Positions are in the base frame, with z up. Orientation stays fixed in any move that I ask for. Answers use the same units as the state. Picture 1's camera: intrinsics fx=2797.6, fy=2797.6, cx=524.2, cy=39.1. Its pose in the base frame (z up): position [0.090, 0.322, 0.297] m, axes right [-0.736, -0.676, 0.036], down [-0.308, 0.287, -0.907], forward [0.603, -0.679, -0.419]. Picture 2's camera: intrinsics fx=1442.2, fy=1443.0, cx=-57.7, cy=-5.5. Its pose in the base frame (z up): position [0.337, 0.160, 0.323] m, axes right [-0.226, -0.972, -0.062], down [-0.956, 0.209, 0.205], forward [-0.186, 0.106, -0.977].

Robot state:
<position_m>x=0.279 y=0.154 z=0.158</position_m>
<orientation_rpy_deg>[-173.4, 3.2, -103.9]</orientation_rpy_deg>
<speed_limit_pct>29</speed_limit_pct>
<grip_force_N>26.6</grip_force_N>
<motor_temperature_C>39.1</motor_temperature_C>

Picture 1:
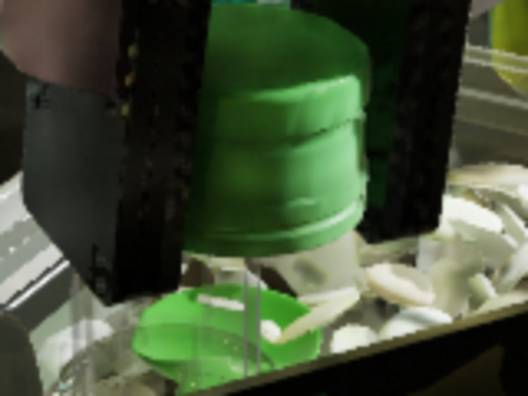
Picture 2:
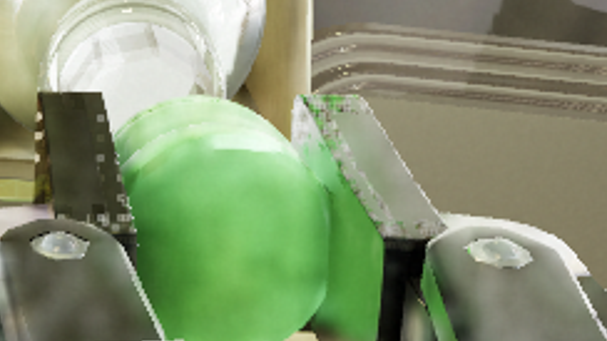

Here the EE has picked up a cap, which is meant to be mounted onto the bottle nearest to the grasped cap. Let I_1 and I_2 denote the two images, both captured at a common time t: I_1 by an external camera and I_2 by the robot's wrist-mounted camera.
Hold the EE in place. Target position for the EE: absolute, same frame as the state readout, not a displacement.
x=0.279 y=0.154 z=0.158
